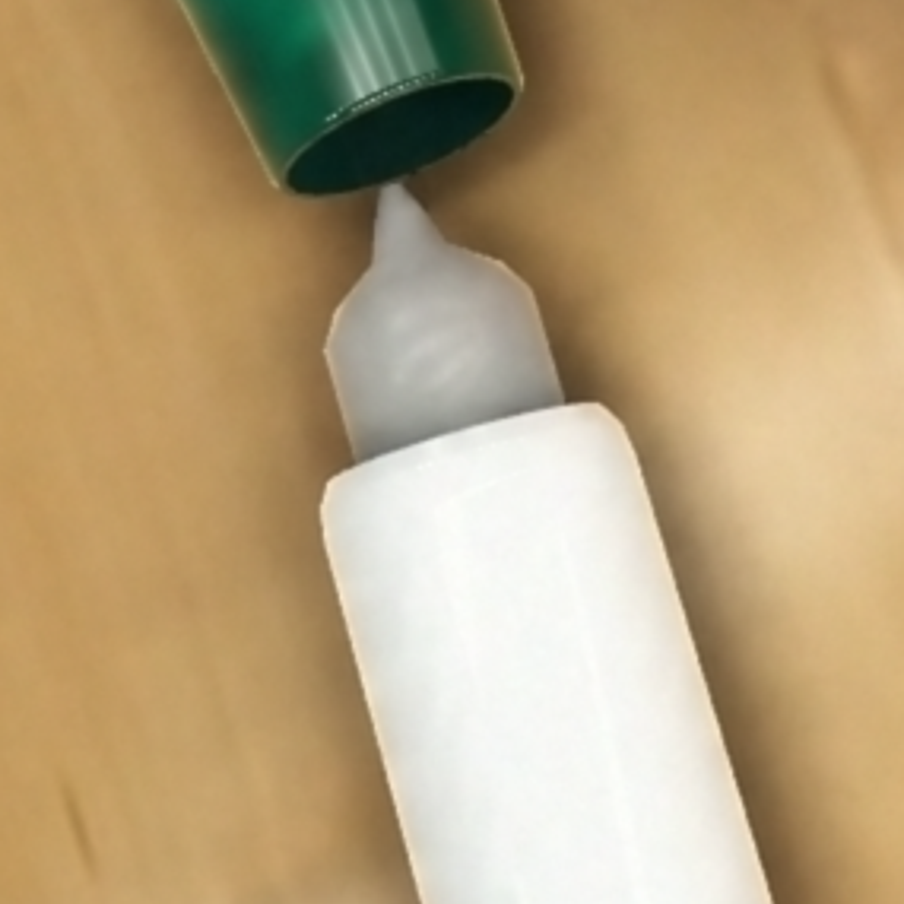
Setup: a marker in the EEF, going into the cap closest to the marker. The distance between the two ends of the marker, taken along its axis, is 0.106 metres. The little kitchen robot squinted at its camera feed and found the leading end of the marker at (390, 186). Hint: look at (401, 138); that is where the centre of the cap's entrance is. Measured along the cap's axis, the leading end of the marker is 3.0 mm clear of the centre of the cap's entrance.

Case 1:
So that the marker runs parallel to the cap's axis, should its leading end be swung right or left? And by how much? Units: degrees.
left, 6.3°
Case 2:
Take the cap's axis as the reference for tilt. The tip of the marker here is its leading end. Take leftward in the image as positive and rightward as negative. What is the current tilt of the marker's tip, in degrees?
-6.3°
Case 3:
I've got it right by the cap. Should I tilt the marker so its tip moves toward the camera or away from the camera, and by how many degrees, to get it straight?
Tip away from the camera, 2.1°
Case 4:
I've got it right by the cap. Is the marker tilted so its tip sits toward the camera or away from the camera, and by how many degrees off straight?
Tip toward the camera, 2.1°
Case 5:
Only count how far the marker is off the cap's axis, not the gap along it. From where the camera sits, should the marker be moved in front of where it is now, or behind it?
behind
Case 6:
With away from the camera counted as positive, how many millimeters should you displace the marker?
2 mm
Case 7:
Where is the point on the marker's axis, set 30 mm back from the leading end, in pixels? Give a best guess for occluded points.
(543, 716)
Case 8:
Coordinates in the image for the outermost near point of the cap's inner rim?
(386, 100)
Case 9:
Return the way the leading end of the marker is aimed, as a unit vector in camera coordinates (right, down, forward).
[-0.28, -0.95, 0.14]
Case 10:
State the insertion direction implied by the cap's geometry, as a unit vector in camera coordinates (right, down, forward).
[-0.38, -0.91, 0.18]
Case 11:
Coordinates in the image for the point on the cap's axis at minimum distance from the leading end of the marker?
(421, 186)
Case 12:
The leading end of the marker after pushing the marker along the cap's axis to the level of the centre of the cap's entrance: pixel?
(370, 138)
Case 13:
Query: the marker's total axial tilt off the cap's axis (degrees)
6.7°
